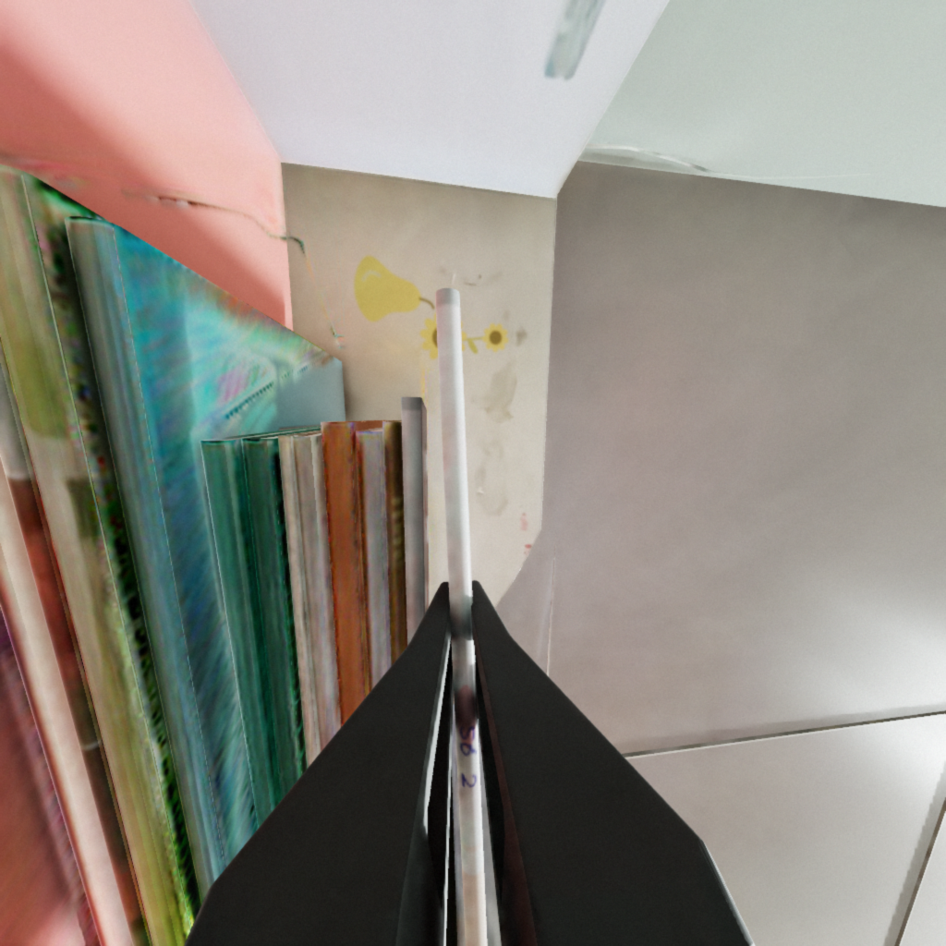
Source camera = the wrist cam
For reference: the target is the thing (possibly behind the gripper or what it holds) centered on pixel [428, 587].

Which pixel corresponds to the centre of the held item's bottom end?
(455, 581)
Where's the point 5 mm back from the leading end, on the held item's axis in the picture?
(464, 581)
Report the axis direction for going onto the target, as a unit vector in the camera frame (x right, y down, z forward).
[-0.99, 0.01, -0.13]
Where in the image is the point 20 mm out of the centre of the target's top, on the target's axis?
(461, 585)
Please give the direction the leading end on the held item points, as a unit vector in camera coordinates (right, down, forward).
[-1.00, 0.04, -0.05]
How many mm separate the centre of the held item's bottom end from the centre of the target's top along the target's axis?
13.9 mm
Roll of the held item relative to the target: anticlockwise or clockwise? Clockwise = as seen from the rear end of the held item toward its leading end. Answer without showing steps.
Clockwise
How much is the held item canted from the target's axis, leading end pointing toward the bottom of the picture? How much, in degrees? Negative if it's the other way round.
0
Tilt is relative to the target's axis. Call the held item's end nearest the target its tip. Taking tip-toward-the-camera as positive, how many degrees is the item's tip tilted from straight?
-5 degrees
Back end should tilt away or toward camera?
away
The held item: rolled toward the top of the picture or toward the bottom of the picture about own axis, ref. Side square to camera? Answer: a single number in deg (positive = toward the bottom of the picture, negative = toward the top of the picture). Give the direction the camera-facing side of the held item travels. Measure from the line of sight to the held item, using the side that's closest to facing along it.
22
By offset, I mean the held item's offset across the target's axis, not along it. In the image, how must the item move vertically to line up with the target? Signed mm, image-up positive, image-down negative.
-2.2 mm
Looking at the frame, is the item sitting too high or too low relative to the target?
Too high
